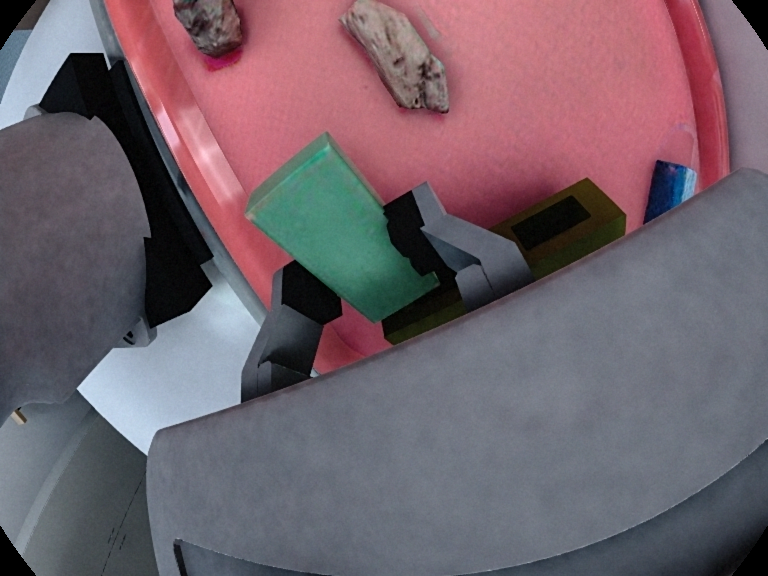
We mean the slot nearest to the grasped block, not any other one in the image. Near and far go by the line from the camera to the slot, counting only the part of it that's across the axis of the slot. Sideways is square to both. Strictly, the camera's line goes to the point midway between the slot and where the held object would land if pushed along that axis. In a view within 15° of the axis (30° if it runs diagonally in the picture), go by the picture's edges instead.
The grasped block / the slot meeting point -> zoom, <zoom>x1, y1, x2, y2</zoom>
<zoom>220, 70, 560, 410</zoom>
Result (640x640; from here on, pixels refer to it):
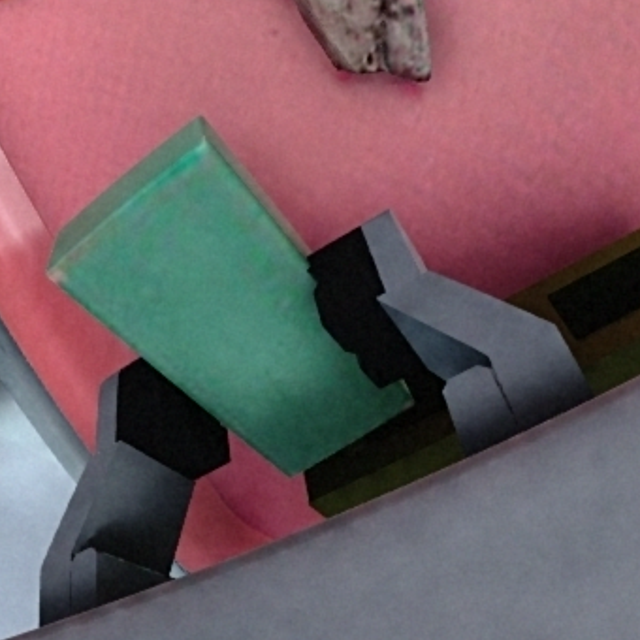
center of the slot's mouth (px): (402, 399)
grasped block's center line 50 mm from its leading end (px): (175, 245)
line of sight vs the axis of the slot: 42°
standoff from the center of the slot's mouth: 7.5 mm
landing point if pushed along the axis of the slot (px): (360, 438)
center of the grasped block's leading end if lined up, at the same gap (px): (386, 379)
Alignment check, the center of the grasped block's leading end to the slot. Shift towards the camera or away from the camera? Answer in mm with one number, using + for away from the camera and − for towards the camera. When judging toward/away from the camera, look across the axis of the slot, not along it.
0.6
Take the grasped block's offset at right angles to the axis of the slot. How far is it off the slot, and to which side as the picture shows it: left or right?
11.7 mm to the left
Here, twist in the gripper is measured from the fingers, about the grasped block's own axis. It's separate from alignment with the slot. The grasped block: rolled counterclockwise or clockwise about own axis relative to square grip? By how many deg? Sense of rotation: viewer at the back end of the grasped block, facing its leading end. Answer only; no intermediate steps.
counterclockwise, 7°
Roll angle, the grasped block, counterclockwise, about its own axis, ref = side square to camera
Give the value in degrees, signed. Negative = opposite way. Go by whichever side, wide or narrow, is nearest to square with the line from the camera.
-17
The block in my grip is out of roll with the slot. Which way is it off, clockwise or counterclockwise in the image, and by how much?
Counterclockwise, by 5°.
